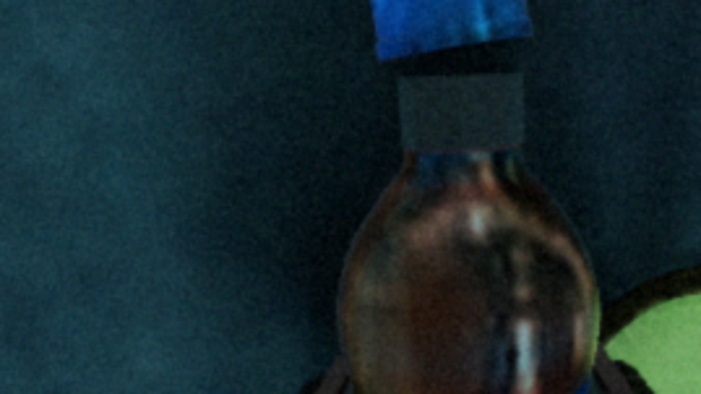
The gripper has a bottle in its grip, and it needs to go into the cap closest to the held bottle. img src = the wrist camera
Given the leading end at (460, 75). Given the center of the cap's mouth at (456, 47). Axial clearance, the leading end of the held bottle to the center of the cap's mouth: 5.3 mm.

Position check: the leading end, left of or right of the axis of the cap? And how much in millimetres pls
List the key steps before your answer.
Leading end at (460, 75), cap at (456, 47)
Gap along the axis ≈ 5.3 mm
Pushed straight in, it lands at (456, 47)
Its miss has a component of 0.1 px right
Scale that way ≈ 4.97 px/mm
Offset = 0.1 / 4.97 = 0.0 mm
=> 0.0 mm
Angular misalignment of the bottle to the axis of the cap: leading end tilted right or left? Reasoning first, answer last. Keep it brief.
Leading end at (460, 75)
50 mm back along its center line: (468, 301)
If it were straight, that would be at (496, 296)
The difference has a component of 27.7 px left
At about 4.3 px/mm, that's 27.7 / 4.3 = 6.4 mm
Its tail end leans asin(6.4 / 50) = 7° that way, so its leading end points right
=> Right
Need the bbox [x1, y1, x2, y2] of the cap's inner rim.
[389, 36, 522, 59]
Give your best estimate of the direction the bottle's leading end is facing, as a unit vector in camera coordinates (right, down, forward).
[-0.03, -0.95, -0.30]
